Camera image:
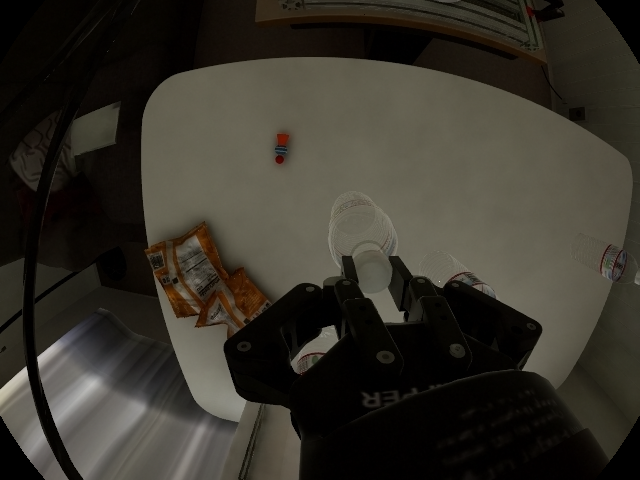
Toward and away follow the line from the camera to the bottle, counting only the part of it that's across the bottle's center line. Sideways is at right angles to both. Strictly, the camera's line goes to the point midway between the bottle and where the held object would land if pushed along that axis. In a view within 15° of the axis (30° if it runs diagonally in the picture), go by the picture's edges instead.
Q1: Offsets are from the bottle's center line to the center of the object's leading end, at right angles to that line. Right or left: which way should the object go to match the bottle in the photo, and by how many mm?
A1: Right, 1.5 mm

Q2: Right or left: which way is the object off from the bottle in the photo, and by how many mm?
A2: Left, 1.5 mm

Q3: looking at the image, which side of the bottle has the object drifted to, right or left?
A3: left
